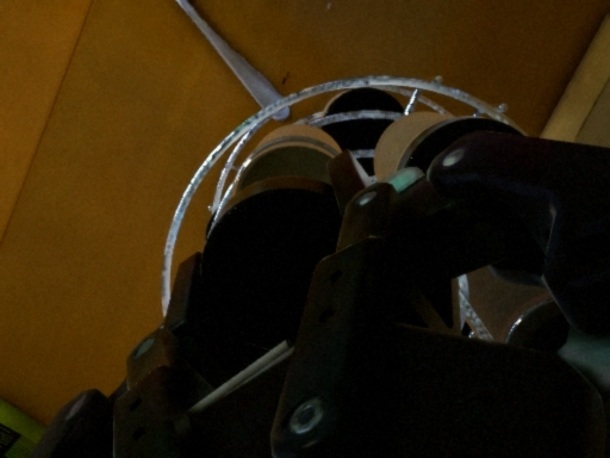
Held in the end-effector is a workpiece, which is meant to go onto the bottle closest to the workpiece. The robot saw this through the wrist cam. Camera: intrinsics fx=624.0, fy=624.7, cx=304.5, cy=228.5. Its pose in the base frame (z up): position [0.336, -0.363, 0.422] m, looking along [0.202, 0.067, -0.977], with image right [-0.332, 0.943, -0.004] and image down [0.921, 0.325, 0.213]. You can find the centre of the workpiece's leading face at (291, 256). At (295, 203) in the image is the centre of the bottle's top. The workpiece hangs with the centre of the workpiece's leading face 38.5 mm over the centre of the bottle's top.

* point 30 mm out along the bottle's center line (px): (293, 221)
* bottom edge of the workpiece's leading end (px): (291, 331)

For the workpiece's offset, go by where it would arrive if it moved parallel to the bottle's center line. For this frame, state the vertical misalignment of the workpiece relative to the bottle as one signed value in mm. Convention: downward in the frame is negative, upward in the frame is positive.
-8 mm

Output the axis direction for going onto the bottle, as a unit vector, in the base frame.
[0.00, 0.00, -1.00]

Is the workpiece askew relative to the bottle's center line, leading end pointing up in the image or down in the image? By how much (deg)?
7.8 degrees up

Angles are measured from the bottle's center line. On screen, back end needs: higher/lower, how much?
Higher, 7.8°

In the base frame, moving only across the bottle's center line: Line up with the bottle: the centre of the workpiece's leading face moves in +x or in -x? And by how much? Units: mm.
7 mm -x

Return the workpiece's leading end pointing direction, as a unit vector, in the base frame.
[-0.13, -0.05, -0.99]
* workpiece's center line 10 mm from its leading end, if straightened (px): (290, 266)
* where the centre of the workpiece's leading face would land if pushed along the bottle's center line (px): (294, 226)

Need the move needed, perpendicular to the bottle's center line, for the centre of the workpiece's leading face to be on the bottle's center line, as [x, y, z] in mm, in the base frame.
[-7.5, -2.3, 0.0]
